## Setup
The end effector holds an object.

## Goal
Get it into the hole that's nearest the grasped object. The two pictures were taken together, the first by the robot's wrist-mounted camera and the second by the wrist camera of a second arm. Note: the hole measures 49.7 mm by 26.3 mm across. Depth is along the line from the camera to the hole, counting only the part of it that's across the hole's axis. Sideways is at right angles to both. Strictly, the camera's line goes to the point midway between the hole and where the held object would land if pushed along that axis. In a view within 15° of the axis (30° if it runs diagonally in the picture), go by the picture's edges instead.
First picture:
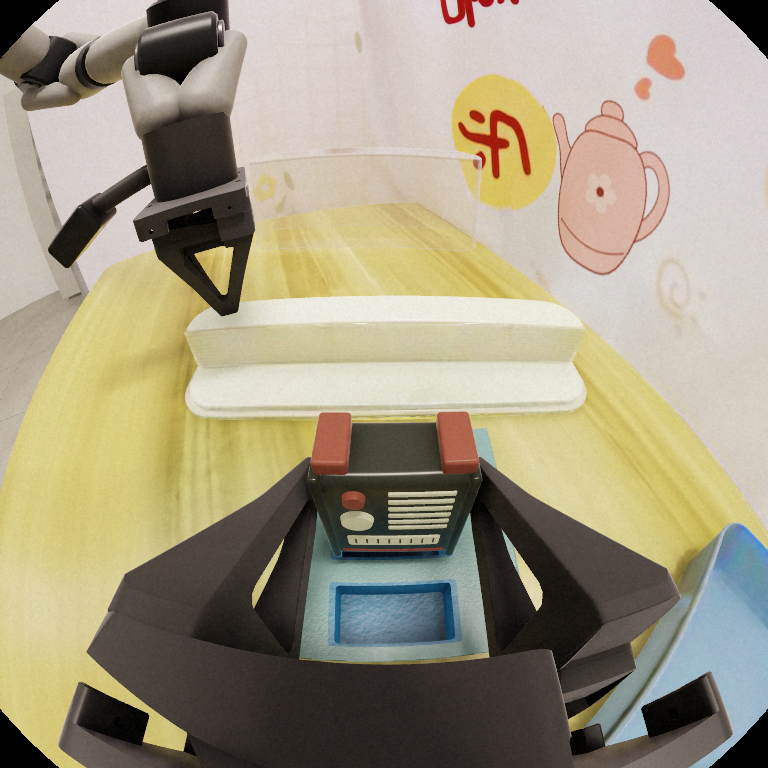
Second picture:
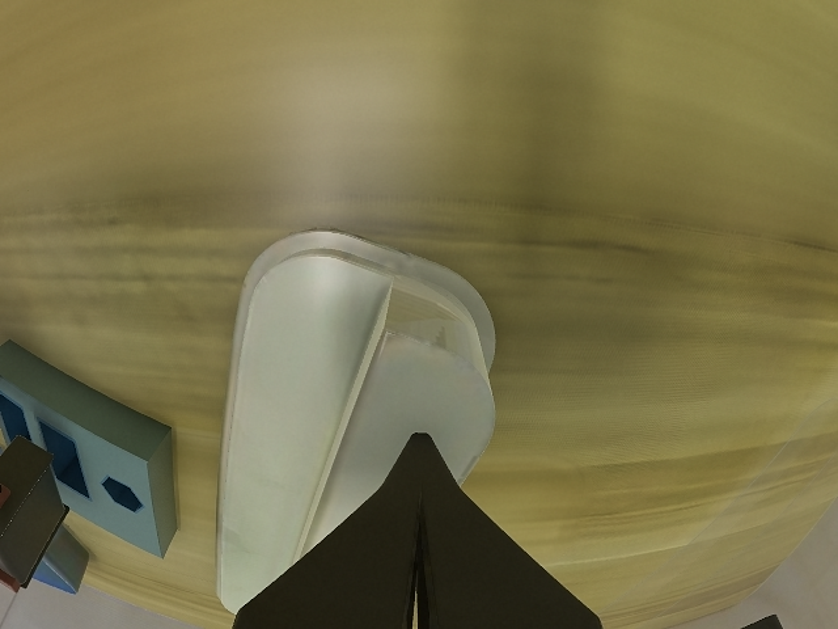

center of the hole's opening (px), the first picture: (391, 530)
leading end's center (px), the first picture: (392, 531)
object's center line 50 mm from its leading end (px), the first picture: (394, 464)
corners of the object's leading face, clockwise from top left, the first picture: (339, 506), (446, 505), (451, 556), (334, 557)
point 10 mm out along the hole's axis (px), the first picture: (392, 522)
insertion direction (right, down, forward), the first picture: [-0.01, 0.71, 0.70]
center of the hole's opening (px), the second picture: (64, 462)
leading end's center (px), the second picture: (45, 472)
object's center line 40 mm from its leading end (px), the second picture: (8, 527)
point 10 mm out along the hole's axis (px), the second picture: (54, 474)
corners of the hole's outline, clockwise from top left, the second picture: (38, 420), (74, 442), (90, 499), (56, 478)
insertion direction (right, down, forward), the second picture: [0.01, -0.42, 0.91]
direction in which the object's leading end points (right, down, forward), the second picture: [-0.06, -0.43, 0.90]
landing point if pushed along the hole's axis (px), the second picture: (57, 458)
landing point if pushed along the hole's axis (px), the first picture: (392, 541)
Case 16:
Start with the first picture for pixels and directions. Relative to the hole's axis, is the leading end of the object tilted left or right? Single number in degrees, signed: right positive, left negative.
1.4
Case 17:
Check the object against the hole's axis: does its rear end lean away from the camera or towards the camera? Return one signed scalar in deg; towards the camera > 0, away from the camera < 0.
-4.0
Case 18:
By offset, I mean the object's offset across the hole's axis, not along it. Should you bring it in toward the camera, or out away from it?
Out away from it
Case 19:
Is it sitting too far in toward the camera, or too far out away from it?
Too far in toward the camera
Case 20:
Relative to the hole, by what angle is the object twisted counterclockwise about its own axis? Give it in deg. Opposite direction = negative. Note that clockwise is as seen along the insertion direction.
-1.5
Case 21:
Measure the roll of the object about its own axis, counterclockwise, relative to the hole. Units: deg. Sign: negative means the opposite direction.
-1.5
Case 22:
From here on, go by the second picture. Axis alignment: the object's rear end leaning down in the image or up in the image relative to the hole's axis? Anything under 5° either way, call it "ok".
ok
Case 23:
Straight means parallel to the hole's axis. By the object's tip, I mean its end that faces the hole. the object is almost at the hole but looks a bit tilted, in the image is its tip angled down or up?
its tip is angled up.
